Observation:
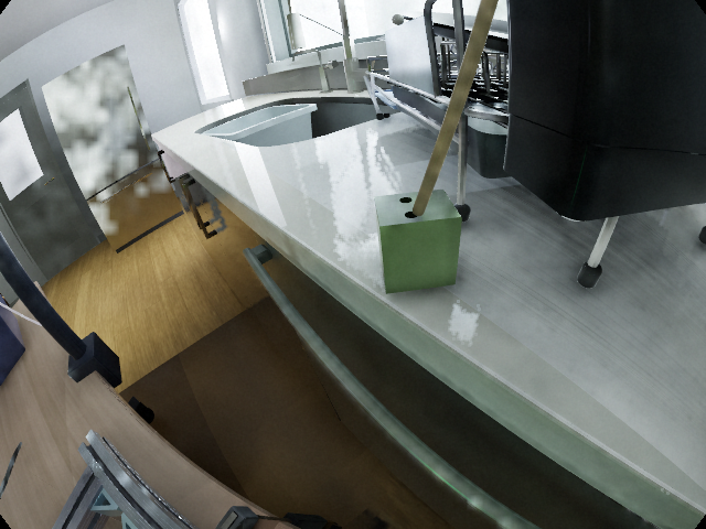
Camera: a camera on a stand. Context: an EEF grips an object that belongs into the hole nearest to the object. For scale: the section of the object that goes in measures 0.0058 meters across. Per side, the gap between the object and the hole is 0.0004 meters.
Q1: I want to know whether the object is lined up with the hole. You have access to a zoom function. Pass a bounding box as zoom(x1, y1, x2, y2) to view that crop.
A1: zoom(370, 120, 490, 240)
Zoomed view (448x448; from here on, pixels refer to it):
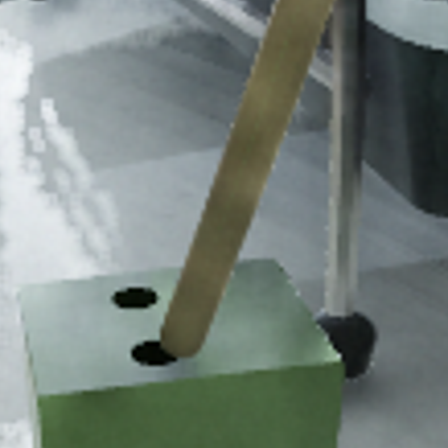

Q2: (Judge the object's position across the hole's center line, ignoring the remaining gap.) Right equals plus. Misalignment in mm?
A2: 2.8 mm

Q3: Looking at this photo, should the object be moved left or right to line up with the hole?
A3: It should be moved left.

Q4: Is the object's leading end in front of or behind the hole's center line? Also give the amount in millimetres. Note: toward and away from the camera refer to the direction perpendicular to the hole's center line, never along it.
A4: In front, 2.2 mm

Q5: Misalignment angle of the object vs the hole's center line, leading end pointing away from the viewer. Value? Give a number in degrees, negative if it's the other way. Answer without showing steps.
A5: +8

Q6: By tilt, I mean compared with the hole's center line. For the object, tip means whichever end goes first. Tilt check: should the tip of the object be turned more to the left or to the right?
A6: right
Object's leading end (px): (177, 348)
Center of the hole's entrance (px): (155, 352)
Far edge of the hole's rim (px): (155, 339)
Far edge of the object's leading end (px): (178, 334)
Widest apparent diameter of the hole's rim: 51 px
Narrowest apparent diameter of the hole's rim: 26 px
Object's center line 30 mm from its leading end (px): (253, 146)
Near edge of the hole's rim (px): (156, 366)
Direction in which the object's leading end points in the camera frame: [-0.15, 0.64, 0.76]
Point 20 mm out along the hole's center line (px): (149, 210)
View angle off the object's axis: 54 degrees
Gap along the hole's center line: 2.0 mm
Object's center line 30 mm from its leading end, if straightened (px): (169, 122)
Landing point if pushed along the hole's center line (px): (178, 361)
